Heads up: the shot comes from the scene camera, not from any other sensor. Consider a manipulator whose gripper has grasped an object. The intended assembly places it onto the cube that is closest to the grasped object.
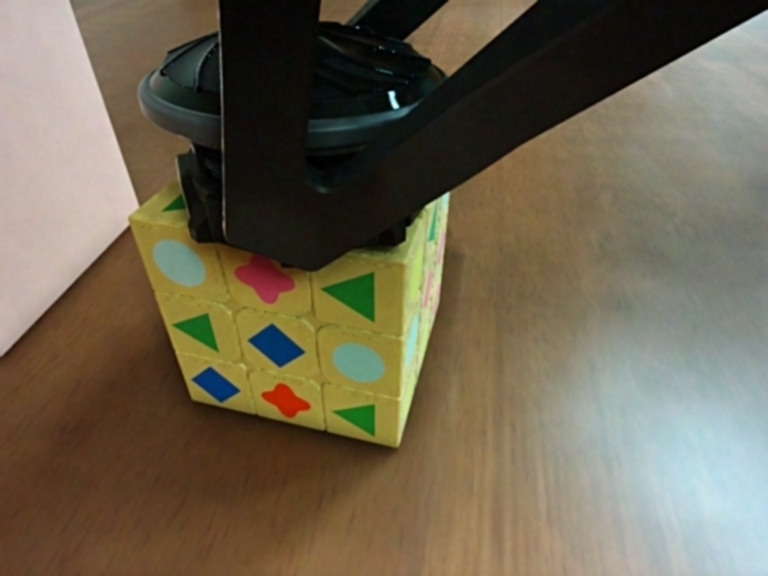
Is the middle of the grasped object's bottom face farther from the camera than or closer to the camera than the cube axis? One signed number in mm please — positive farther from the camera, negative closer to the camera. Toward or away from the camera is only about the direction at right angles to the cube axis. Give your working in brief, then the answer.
Leading end at (311, 194), cube at (312, 170)
Gap along the axis ≈ 2.0 mm
Pushed straight on, it lands at (312, 203)
Its miss has a component of 32.3 px closer to the camera
Scale that way ≈ 2.22 px/mm
Offset = 32.3 / 2.22 = 14.5 mm
Answer: -14.5

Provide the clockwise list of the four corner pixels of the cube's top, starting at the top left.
(123, 216), (253, 113), (456, 136), (407, 262)

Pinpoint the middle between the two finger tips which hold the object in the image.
(284, 153)

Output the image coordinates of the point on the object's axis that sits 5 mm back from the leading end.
(309, 171)

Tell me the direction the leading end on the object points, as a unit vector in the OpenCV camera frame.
[0.00, 0.78, 0.63]

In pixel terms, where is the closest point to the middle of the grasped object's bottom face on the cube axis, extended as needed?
(311, 162)
